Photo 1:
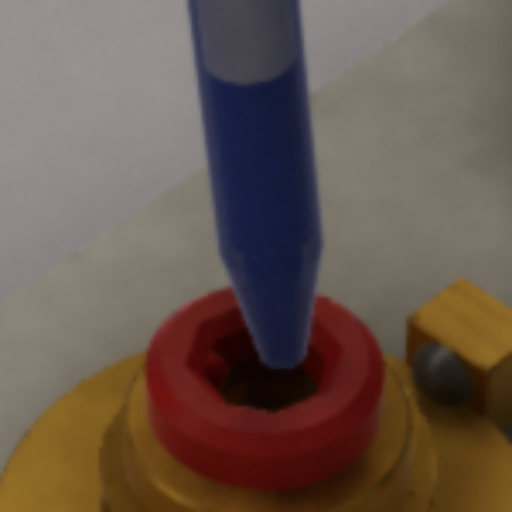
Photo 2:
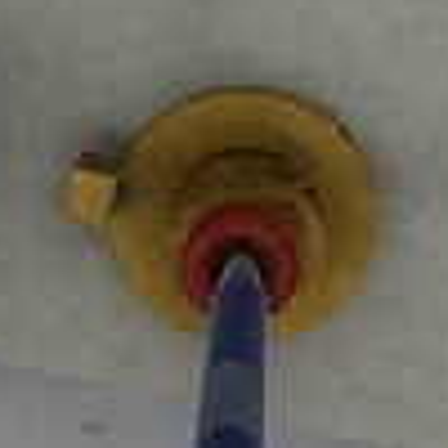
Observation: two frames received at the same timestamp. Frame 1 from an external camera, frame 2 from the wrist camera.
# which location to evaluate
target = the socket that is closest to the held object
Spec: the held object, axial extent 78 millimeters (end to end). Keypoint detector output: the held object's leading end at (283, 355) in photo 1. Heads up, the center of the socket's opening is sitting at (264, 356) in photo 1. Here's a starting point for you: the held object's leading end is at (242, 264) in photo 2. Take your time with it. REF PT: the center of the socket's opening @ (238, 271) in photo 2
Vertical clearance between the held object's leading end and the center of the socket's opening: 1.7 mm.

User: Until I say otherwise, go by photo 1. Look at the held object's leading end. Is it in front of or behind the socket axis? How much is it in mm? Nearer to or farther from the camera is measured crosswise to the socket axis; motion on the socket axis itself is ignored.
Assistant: in front, 1.5 mm
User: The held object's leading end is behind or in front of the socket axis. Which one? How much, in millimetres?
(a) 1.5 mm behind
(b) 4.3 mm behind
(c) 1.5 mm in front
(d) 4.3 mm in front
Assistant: c
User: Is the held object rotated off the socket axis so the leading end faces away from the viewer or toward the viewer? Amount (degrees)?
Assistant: toward, 3°
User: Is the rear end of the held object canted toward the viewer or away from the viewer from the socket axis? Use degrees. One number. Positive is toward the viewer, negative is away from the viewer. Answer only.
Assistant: -3
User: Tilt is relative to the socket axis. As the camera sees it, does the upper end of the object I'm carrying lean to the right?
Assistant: No
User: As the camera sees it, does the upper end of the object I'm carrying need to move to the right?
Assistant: Yes
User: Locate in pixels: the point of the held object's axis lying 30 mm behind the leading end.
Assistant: (246, 31)
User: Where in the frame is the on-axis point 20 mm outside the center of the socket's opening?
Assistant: (265, 157)
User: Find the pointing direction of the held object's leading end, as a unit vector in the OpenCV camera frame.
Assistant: [0.14, 0.82, 0.55]
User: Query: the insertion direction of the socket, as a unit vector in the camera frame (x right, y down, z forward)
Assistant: [0.06, 0.79, 0.61]
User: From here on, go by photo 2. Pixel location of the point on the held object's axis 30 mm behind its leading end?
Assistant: (232, 394)
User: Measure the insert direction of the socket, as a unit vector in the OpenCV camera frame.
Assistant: [-0.01, -0.22, 0.97]
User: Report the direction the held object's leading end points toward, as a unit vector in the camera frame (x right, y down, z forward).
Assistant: [-0.01, -0.33, 0.95]
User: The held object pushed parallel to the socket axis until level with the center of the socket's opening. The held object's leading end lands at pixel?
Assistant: (242, 259)
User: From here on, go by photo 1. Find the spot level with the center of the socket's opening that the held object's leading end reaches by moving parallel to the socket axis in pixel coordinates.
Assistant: (283, 370)
